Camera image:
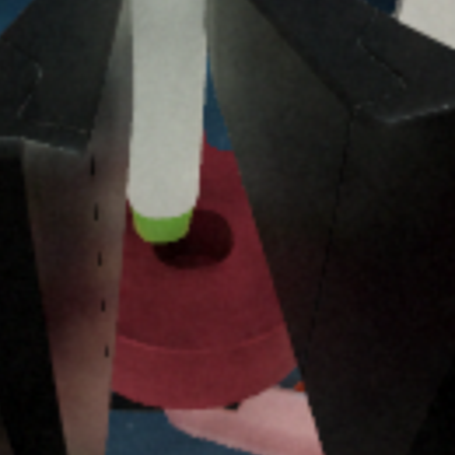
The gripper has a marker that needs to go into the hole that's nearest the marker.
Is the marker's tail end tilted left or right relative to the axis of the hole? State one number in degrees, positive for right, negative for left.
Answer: 1
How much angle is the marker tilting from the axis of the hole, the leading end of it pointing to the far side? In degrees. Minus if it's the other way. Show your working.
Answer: If it were straight, the marker would be seen about 42° from end-on
It's seen about 35° from end-on
Its tail end leans 42 - 35 = 7° to the near side, so its leading end points to the far side
So: 7
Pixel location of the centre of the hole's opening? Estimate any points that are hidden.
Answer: (192, 237)
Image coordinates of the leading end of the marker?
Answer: (161, 224)
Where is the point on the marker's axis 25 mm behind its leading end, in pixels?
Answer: (163, 132)
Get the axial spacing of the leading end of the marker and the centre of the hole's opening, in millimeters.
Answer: 4.2 mm
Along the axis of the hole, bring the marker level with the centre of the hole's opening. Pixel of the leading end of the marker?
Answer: (161, 239)
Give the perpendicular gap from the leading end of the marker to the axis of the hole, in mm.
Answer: 5.3 mm
